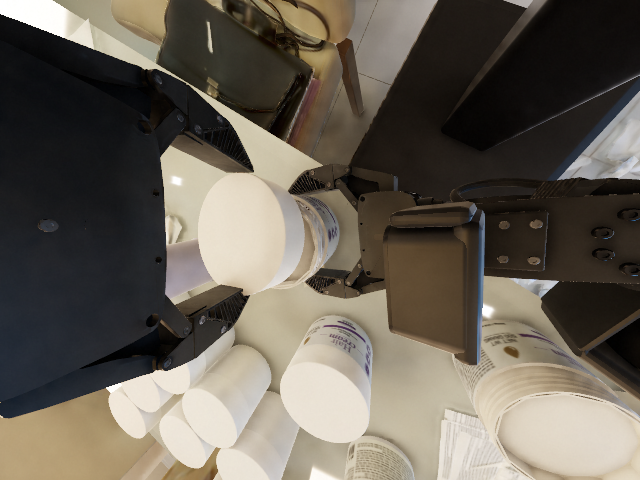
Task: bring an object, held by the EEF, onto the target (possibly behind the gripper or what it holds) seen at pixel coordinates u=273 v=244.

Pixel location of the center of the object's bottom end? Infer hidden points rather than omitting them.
(258, 234)
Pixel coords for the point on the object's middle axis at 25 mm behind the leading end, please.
(236, 234)
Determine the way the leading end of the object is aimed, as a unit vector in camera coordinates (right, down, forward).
[0.43, -0.04, 0.90]
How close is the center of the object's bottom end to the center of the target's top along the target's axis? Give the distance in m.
0.0101 m
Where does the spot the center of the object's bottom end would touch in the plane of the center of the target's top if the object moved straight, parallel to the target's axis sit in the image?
(264, 232)
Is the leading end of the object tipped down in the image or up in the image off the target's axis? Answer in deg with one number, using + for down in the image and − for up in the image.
10
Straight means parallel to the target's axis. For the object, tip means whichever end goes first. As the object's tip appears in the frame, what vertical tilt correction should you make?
Tip tilted up
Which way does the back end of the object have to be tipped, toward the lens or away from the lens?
Toward the lens
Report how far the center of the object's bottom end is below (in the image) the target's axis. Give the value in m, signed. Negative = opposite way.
-0.0140
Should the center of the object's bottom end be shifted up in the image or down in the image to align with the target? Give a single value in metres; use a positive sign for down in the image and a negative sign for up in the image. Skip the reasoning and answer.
0.0140
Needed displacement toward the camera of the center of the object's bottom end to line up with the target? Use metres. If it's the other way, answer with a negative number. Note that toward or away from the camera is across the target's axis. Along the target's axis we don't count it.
0.0046
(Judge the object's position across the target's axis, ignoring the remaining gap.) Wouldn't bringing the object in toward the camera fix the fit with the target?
Yes
